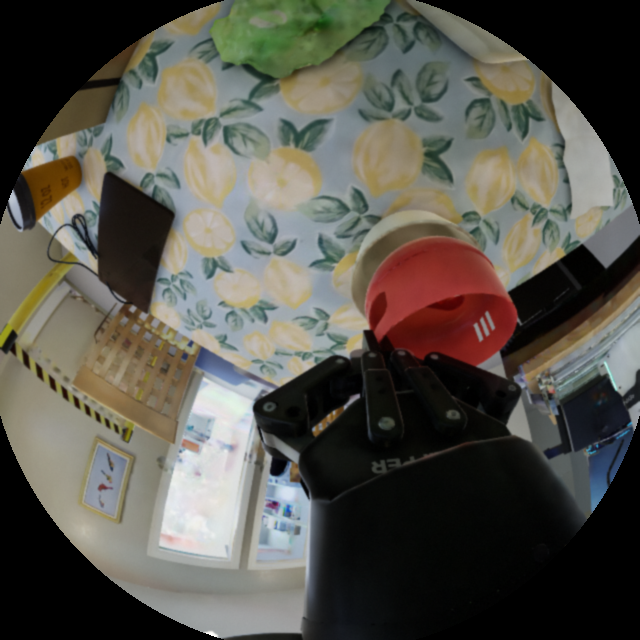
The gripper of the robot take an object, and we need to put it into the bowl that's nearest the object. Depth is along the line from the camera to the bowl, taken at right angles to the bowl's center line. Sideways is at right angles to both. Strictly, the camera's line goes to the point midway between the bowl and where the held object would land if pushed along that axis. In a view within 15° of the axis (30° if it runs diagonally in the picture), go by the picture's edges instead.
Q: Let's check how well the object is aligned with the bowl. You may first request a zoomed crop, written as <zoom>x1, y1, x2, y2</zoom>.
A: <zoom>330, 160, 570, 400</zoom>
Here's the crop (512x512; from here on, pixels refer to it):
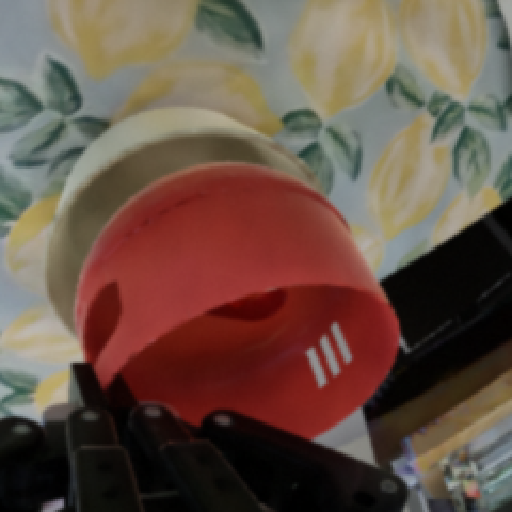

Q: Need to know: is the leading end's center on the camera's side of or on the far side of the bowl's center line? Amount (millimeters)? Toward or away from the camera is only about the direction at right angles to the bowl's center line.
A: 12 mm to the camera's side

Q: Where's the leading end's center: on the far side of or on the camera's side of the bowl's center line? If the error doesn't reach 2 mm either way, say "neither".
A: Camera's side
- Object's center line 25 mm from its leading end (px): [222, 308]
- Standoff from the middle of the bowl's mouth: 12 mm

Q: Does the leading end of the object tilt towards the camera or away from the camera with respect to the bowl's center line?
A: Towards
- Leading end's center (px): [206, 266]
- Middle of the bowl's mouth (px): [196, 272]
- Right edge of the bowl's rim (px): [328, 221]
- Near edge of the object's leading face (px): [169, 171]
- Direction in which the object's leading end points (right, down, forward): [0.04, -0.78, 0.62]
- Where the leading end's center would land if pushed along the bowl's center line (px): [199, 249]
